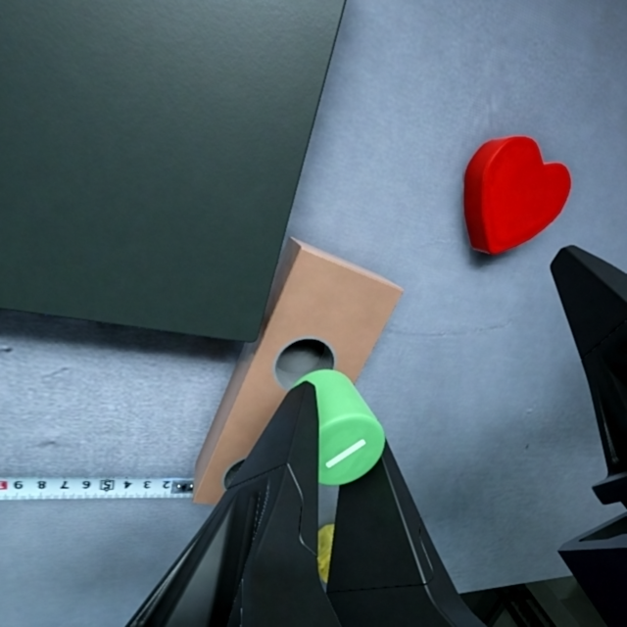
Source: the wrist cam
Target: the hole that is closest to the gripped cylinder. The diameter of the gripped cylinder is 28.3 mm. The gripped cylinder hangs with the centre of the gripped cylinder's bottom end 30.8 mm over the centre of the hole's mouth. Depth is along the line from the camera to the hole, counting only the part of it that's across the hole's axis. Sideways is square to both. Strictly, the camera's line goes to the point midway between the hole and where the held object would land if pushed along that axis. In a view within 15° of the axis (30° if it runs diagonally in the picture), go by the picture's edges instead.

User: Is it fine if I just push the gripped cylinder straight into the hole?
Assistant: No. Move the gripped cylinder 1 mm to the right and 4 mm further from the camera. Then push it straight in.
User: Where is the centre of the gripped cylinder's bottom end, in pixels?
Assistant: [319, 399]
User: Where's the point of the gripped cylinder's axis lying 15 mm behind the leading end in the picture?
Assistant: [331, 425]
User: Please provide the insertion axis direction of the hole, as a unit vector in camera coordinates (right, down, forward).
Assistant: [-0.26, -0.37, 0.89]
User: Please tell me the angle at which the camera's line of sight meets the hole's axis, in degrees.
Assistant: 34
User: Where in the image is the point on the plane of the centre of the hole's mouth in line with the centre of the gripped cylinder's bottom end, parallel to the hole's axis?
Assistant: [301, 360]
